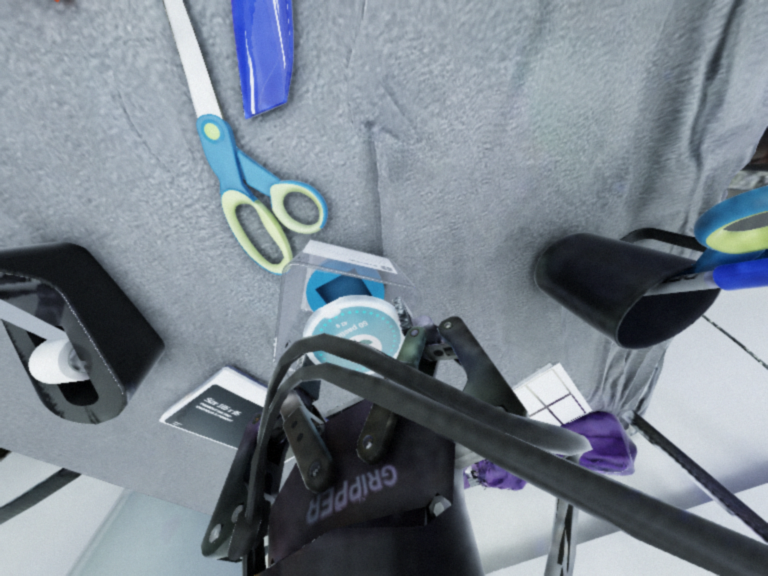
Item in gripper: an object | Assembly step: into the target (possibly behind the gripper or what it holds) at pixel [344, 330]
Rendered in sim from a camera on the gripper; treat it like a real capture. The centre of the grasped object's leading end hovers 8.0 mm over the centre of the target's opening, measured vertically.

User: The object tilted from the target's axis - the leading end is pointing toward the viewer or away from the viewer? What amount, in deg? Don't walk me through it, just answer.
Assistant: 0°
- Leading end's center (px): [356, 338]
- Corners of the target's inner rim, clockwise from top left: [286, 262], [421, 291], [383, 377], [274, 366]
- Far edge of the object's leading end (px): [356, 373]
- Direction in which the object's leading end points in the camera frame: [-0.14, -0.49, 0.86]
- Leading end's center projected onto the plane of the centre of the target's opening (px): [356, 331]
